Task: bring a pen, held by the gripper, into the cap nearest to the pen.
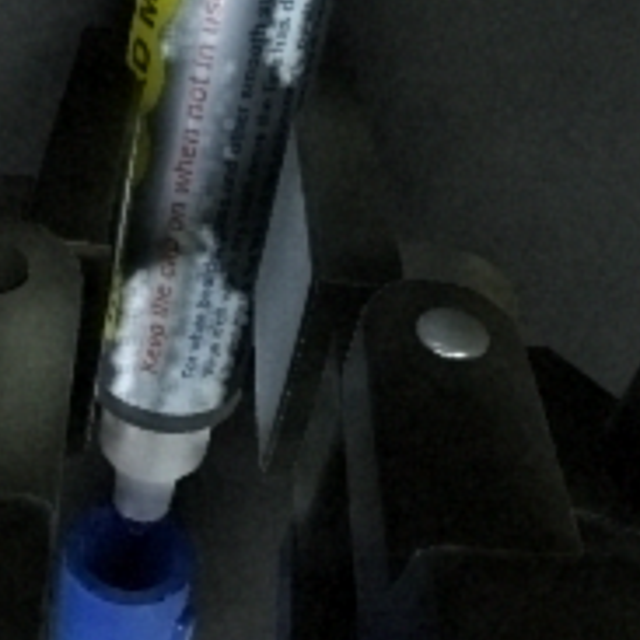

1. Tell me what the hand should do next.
It's lined up and straight, so slide it straight in.
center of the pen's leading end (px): (135, 531)
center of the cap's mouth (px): (129, 551)
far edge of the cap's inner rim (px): (135, 514)
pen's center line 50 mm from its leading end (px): (194, 215)
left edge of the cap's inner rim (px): (80, 542)
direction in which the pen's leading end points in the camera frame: [-0.16, 0.83, 0.53]
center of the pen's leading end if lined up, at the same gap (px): (131, 541)
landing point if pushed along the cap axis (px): (134, 540)
